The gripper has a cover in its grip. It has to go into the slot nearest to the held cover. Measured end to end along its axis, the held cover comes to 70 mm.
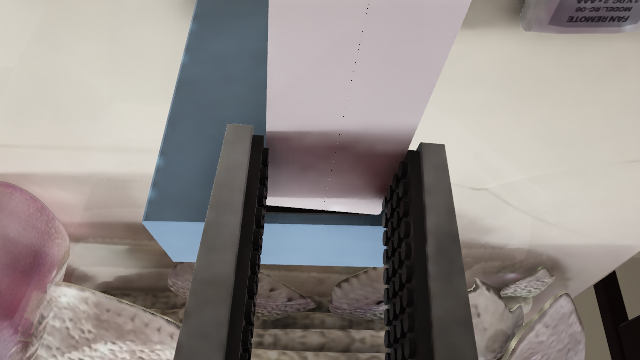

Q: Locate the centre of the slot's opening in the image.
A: [302, 201]

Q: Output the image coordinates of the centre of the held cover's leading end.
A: [322, 206]

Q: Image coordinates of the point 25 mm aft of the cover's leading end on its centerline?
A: [337, 134]

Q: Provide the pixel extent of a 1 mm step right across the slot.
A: 4.2

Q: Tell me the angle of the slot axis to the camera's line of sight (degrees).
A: 28

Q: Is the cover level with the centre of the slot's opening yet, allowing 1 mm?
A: no

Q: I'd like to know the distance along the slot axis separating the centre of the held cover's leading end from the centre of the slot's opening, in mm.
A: 7.9

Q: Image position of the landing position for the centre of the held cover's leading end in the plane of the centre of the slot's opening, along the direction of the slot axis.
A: [323, 221]

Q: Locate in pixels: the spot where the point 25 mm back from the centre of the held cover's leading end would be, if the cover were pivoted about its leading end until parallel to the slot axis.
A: [316, 141]

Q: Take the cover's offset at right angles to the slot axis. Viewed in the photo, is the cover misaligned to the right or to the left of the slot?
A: Right

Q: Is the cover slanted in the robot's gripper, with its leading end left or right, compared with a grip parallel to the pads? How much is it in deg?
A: 0 degrees

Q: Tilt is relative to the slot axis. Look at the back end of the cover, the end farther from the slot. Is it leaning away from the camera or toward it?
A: Away

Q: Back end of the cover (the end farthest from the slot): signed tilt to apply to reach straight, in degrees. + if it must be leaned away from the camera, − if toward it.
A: -3°

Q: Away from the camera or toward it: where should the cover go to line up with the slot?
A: Away from it

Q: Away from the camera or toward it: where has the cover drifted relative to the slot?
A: Toward it

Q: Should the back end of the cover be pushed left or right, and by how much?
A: Left, 9°

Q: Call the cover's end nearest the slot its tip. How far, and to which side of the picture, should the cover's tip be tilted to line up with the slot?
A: 9° to the right

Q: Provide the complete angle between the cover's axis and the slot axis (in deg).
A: 9
